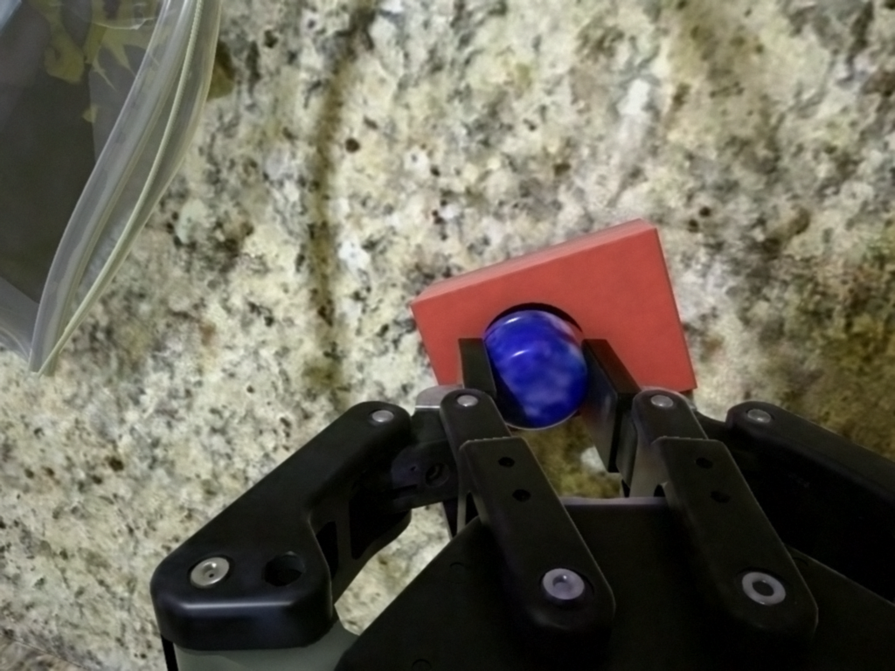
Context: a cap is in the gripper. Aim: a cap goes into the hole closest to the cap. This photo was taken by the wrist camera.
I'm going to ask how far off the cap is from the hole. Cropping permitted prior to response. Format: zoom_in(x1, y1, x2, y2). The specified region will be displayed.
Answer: zoom_in(410, 250, 630, 470)
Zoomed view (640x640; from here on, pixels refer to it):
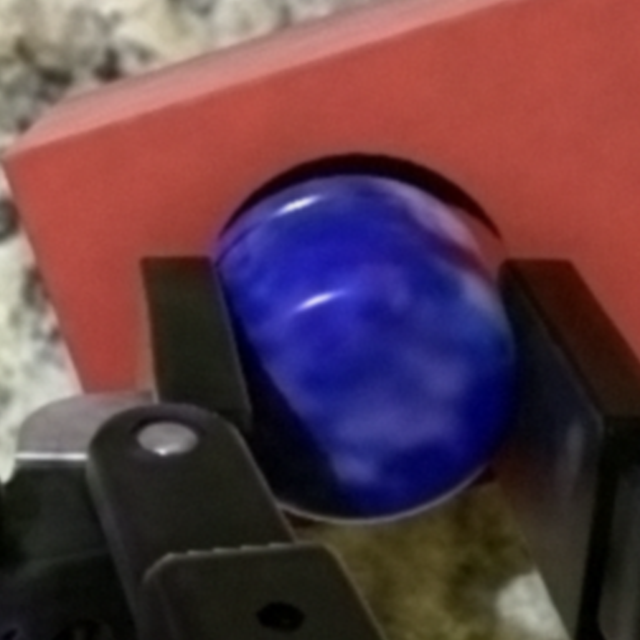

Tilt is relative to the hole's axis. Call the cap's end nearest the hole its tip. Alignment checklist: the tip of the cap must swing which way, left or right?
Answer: right

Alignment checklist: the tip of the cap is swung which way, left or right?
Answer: left

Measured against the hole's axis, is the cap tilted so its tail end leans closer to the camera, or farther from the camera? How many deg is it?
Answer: 14° farther

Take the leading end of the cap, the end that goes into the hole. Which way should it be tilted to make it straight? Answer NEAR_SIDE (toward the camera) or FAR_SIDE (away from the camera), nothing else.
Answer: FAR_SIDE
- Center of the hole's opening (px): [358, 305]
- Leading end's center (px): [340, 304]
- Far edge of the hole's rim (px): [341, 448]
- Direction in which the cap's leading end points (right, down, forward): [-0.02, -0.51, 0.86]
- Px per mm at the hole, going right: 9.2
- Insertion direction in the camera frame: [0.17, -0.27, 0.95]
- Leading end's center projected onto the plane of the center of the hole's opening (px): [344, 277]
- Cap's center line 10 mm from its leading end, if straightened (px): [336, 335]
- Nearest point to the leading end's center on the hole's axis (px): [355, 333]
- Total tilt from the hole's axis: 18°
